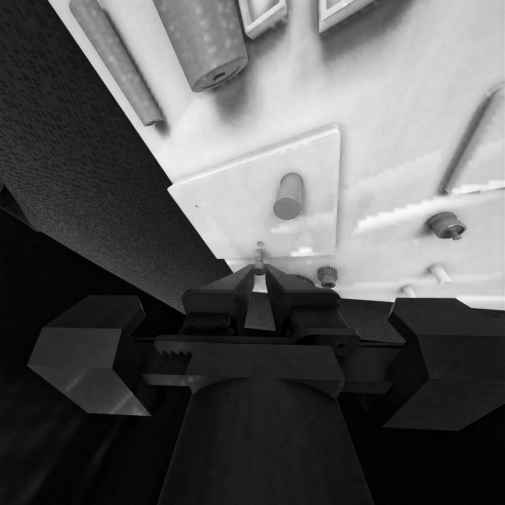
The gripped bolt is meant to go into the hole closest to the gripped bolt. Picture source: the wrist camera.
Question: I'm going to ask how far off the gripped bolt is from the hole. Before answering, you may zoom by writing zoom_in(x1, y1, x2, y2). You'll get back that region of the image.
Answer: zoom_in(210, 210, 310, 310)
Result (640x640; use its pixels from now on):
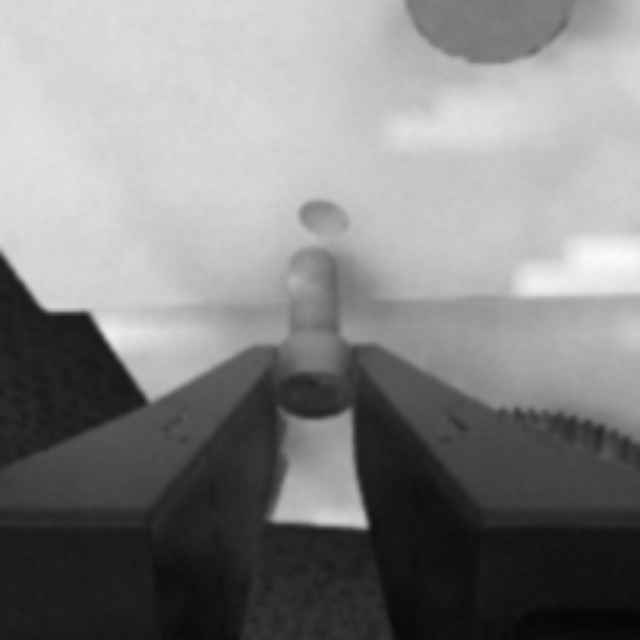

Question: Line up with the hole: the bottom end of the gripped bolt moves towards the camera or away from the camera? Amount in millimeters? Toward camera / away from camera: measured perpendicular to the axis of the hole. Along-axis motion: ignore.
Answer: Towards, 2.0 mm

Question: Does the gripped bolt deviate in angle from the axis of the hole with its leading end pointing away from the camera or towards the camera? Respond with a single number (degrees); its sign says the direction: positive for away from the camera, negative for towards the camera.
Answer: 4

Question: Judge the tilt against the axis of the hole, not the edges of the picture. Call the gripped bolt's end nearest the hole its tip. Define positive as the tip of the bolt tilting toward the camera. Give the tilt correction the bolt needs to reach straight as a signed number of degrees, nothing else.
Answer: 4

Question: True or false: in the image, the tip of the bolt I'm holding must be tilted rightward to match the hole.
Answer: True

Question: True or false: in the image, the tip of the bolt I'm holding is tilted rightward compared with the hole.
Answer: False
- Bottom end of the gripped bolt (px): (312,263)
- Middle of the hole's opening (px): (323,219)
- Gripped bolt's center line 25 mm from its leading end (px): (315,379)
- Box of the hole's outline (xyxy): [299, 201, 348, 238]
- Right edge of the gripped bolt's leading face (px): (336,266)
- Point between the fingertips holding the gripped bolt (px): (321,364)
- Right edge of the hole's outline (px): (347,227)
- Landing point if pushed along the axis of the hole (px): (324,228)
